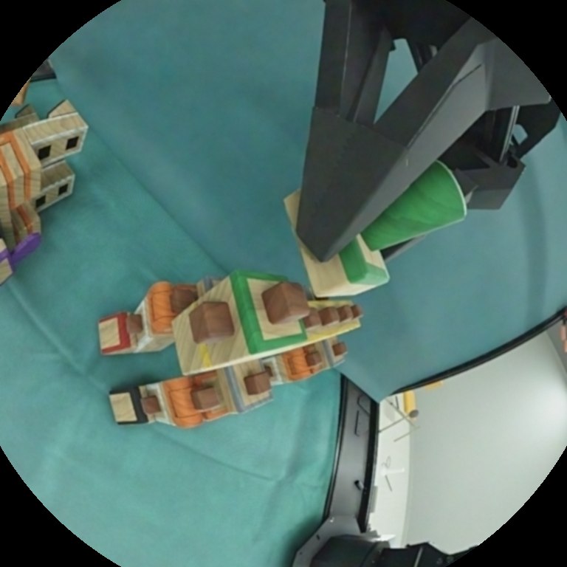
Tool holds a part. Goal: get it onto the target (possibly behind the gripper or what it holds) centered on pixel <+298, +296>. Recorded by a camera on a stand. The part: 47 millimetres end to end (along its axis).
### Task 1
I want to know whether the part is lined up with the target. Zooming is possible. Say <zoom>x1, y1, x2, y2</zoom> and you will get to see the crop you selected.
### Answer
<zoom>230, 120, 470, 360</zoom>
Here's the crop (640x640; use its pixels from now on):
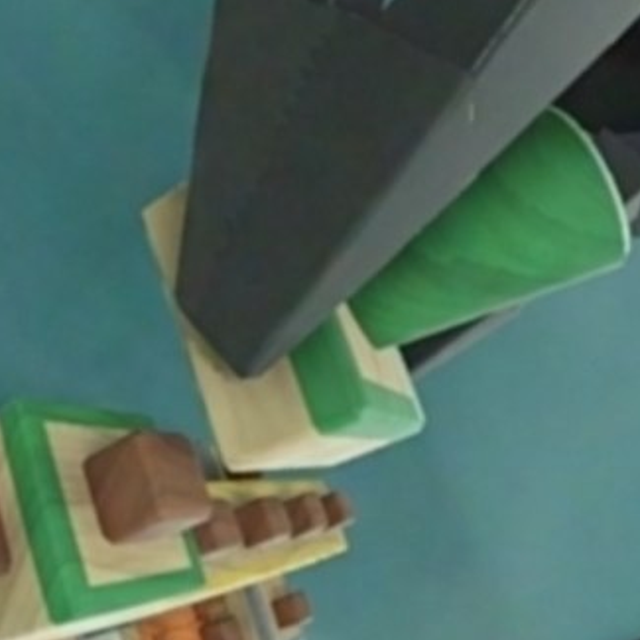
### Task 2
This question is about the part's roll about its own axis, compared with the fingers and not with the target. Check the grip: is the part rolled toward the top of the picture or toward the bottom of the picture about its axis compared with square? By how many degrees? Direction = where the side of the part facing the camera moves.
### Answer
Down, 2°
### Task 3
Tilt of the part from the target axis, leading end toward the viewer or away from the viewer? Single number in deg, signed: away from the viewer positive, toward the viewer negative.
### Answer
+1
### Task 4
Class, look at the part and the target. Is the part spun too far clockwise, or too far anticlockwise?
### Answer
anticlockwise
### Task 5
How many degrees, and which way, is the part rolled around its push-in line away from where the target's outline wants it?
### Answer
2° counterclockwise.
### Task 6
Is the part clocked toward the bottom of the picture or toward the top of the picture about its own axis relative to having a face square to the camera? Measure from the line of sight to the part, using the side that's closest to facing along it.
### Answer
Up
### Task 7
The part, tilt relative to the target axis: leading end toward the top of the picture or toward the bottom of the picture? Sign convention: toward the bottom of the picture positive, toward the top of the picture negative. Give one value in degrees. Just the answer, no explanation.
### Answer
-4
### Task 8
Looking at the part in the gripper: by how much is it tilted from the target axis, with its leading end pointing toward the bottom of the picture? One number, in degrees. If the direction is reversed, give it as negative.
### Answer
-4
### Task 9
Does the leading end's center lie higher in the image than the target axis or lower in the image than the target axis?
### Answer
Higher
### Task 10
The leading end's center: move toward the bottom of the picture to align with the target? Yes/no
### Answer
Yes
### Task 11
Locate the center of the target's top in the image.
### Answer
(181, 470)
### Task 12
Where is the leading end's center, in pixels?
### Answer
(243, 351)
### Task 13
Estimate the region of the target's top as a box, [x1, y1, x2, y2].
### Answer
[138, 425, 219, 516]
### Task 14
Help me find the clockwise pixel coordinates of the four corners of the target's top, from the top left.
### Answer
(138, 425), (191, 431), (219, 511), (168, 516)
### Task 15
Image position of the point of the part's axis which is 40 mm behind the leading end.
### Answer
(538, 206)
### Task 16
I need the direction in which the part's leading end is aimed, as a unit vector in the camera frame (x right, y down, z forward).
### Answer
[-0.75, 0.35, 0.56]
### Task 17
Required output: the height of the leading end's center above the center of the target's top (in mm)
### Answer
16 mm
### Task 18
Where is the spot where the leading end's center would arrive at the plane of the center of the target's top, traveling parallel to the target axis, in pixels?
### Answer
(148, 407)
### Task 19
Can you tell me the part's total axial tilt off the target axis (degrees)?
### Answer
4°
